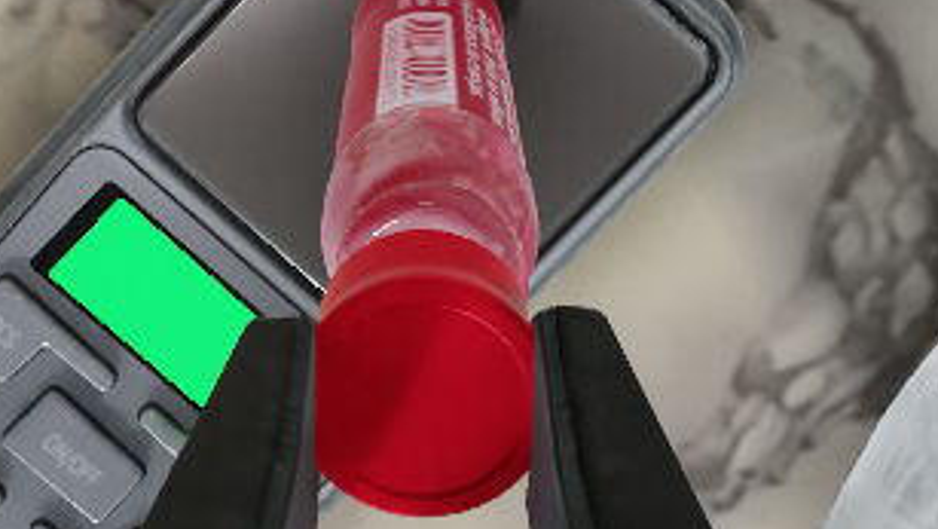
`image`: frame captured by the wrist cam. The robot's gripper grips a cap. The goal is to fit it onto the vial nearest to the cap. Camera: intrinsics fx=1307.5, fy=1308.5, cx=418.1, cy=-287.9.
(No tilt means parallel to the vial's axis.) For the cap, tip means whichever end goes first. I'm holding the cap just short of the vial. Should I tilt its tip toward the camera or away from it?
Away from the camera.
